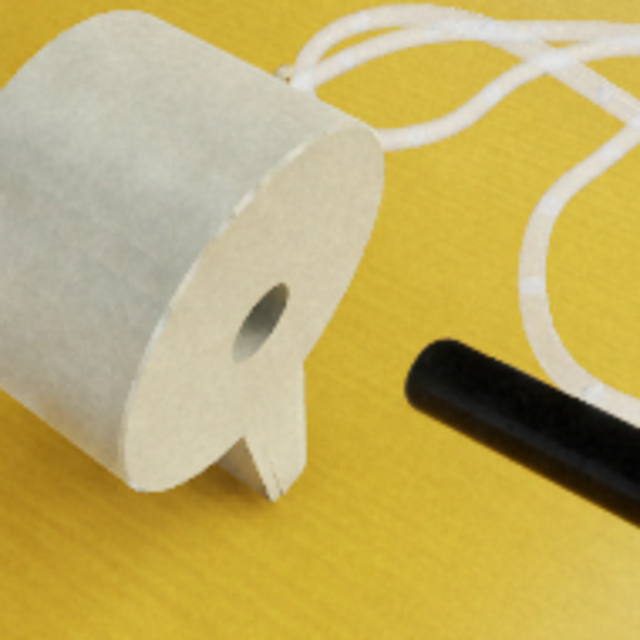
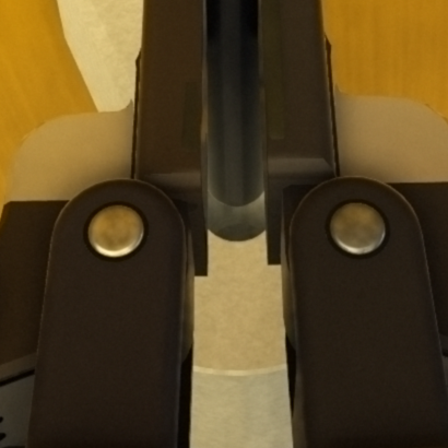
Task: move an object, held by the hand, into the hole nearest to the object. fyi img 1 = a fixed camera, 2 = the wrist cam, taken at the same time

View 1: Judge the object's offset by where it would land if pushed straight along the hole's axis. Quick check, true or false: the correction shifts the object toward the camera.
False

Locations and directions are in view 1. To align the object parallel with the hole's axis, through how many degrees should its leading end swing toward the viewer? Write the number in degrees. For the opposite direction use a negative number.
5

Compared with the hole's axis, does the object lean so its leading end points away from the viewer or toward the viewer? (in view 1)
Away

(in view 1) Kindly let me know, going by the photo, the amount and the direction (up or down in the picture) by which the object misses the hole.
Up, 6.0 mm

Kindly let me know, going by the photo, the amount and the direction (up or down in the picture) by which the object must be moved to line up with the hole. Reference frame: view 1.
Down, 6.0 mm

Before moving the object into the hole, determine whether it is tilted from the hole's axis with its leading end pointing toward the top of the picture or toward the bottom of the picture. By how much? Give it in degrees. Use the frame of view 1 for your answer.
Down, 4°

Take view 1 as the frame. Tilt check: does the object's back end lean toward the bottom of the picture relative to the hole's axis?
No
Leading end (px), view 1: (416,365)
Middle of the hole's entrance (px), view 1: (260,324)
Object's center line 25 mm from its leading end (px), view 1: (611,464)
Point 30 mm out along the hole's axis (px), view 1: (445,440)
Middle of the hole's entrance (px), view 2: (237,207)
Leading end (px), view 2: (236,183)
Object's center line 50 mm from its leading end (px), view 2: (232,12)
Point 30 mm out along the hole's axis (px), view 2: (232,110)
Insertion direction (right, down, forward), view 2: [0.03, 0.69, 0.72]
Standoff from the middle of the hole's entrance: 22.6 mm
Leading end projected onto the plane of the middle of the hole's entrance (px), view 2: (240,252)
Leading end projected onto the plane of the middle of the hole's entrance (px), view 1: (272,278)

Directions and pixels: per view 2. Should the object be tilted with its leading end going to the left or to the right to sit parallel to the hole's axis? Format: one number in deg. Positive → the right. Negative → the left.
1
